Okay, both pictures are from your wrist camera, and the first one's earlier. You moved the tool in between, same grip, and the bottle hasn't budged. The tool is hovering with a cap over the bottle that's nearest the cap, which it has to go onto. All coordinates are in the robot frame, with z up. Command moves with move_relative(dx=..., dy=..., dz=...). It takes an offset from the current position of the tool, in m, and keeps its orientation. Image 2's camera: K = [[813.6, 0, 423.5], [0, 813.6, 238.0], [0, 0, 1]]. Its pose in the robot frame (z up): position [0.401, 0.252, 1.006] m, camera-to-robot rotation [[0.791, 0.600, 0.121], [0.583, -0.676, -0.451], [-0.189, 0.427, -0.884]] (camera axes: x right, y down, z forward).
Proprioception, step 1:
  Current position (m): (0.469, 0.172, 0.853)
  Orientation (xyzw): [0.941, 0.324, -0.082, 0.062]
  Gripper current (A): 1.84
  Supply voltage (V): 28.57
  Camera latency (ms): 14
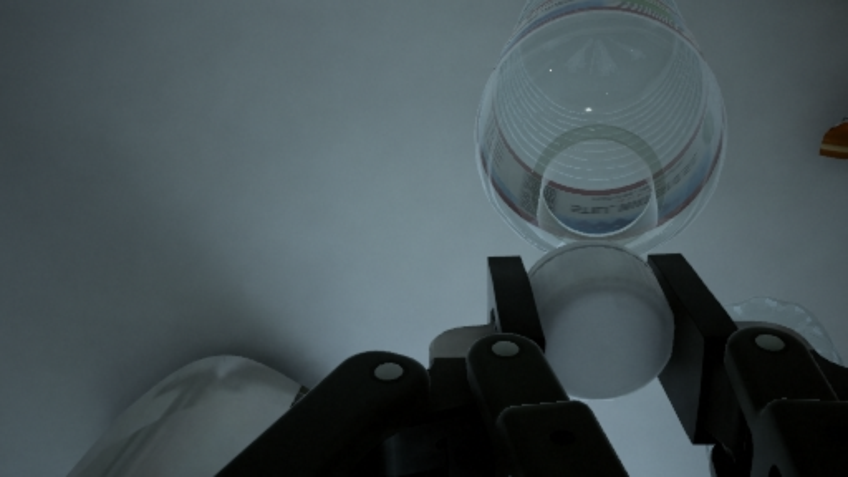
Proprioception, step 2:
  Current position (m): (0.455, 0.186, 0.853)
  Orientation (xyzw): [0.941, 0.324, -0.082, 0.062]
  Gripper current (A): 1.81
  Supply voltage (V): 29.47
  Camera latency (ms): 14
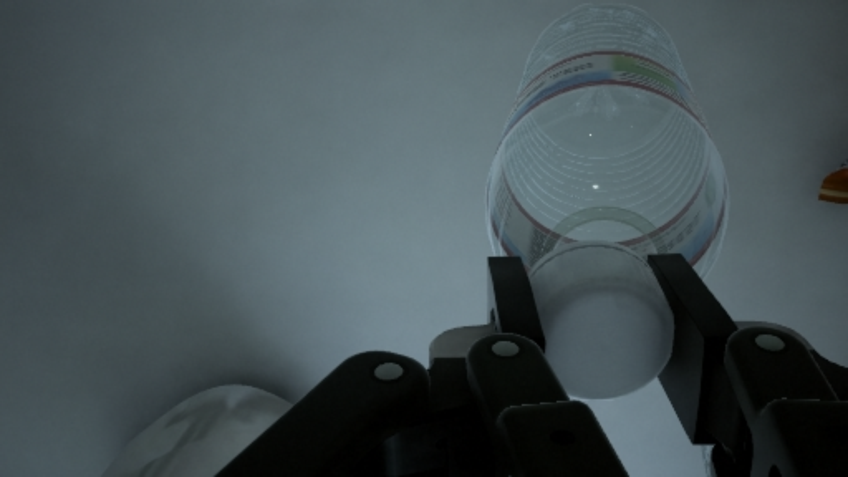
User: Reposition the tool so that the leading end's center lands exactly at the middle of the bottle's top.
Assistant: move_relative(dx=0.006, dy=-0.001, dz=-0.025)
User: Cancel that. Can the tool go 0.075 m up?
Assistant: move_relative(dx=0.000, dy=0.000, dz=0.075)
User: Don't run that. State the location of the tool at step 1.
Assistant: (0.469, 0.172, 0.853)
